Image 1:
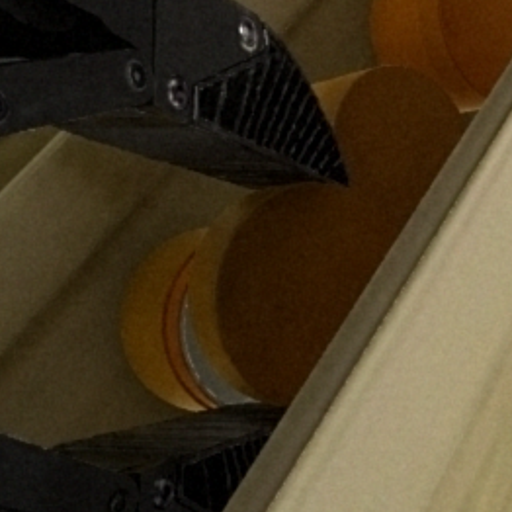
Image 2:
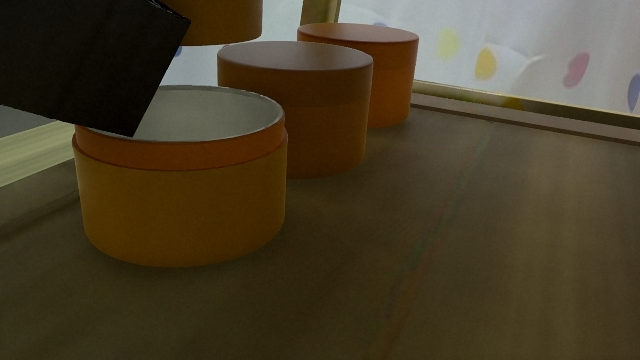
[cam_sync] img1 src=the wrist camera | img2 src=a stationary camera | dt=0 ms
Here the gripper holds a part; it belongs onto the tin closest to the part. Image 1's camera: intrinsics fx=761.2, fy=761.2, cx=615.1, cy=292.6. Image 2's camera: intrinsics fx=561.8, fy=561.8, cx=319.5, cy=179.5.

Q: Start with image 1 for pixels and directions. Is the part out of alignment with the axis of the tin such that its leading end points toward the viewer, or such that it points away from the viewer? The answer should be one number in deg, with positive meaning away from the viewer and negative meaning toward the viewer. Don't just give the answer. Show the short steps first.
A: Leading end at [299, 295]
10 mm back along its center line: [325, 295]
If it were straight, that would be at [325, 296]
The difference has a component of 0.3 px away from the viewer
At about 3.85 px/mm, that's 0.3 / 3.85 = 0.1 mm
Its tail end leans asin(0.1 / 10) = 1° that way, so its leading end points toward the viewer
So: -1
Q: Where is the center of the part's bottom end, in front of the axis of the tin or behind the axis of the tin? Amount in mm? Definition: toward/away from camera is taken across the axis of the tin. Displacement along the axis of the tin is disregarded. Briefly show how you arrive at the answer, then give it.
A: Image 1: leading end at [299, 295], tin at [281, 323]
Image 2: leading end at [154, 28], tin at [183, 107]
Let g be the gap along the axis, d the offset away from image 1's camera, and s the offset downward in image 1
s ≈ -7.1 mm
In image 1 it looks 3.5 mm out along the axis: 0.53 g + 0.85 d + 0.03 s = 3.5
In image 2 it looks 19.2 mm out along the axis: 0.96 g - 0.02 d - 0.28 s = 19.2
Solving: g = 17.8 mm, d = -6.7 mm
So: In front, 6.7 mm
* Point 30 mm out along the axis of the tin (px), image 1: [354, 328]
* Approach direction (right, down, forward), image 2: [-0.06, 0.92, 0.39]
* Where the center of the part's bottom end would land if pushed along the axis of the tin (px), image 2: [157, 99]
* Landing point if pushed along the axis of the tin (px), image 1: [257, 294]
